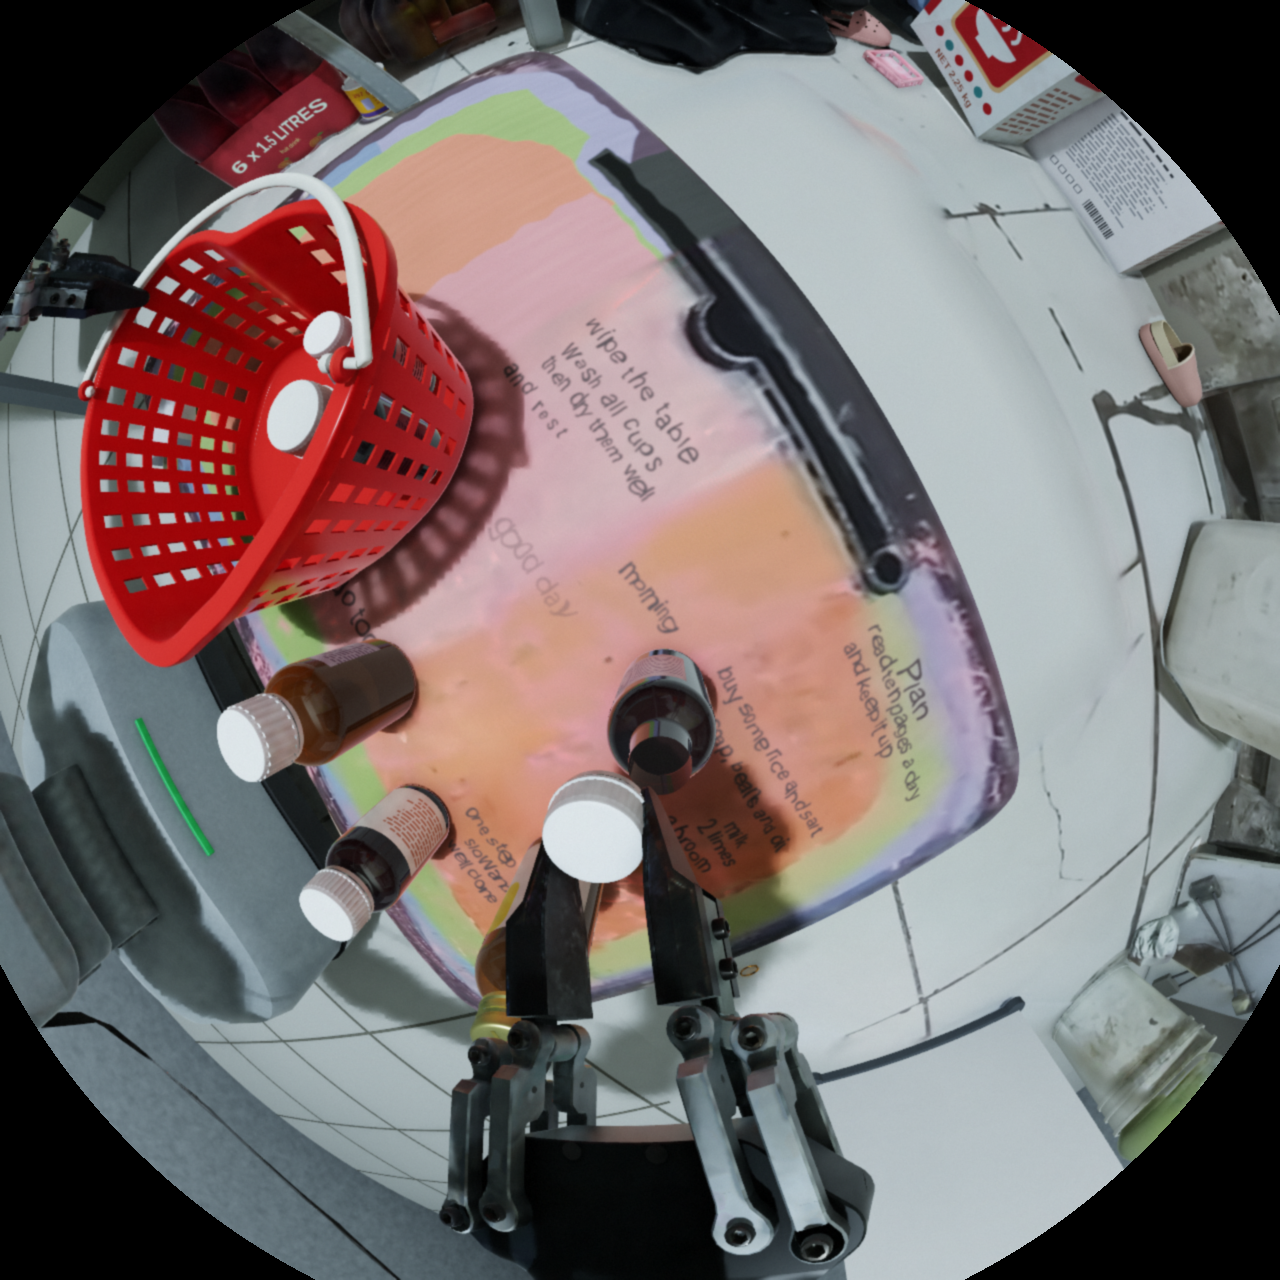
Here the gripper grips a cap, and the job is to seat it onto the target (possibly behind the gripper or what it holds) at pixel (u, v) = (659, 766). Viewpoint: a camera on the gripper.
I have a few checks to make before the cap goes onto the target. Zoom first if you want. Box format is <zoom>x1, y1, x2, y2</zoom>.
<zoom>490, 680, 730, 920</zoom>
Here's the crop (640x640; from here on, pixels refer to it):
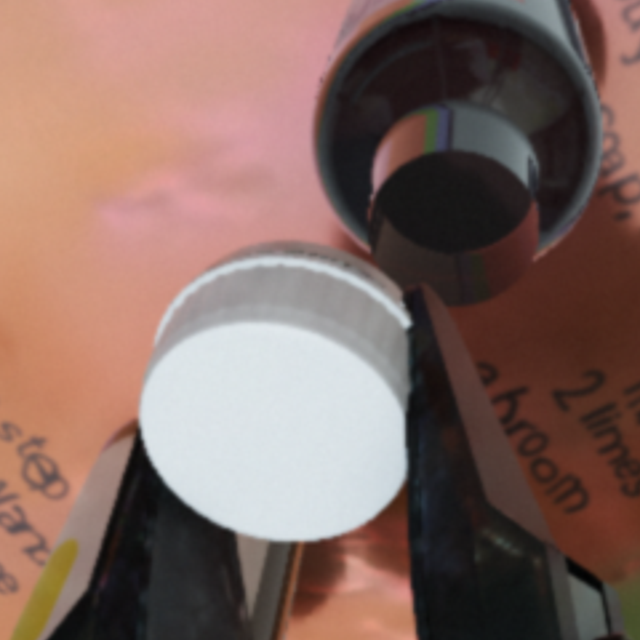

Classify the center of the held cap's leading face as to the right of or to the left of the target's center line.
left

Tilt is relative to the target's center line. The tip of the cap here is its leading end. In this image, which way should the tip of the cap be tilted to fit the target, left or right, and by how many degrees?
Left, 2 degrees

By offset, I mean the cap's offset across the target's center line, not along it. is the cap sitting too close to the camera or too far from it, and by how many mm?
too far from the camera, 7.5 mm

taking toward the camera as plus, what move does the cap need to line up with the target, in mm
+7.5 mm

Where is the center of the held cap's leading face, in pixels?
[300, 351]

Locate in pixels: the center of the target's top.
[453, 230]

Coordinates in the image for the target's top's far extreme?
[440, 306]

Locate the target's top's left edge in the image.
[367, 217]

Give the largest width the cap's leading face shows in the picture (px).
259 px

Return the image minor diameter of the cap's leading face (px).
211 px

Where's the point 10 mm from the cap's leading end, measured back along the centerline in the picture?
[284, 402]

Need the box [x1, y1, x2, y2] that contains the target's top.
[366, 149, 539, 306]

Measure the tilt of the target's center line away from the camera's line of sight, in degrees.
24°

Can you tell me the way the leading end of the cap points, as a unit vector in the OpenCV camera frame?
[0.10, -0.21, 0.97]

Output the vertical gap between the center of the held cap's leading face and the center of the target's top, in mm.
21.2 mm

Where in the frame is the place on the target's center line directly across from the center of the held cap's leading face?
[449, 311]

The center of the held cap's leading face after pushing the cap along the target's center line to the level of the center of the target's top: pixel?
[322, 267]

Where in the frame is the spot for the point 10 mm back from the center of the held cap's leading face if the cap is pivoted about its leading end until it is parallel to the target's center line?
[288, 398]
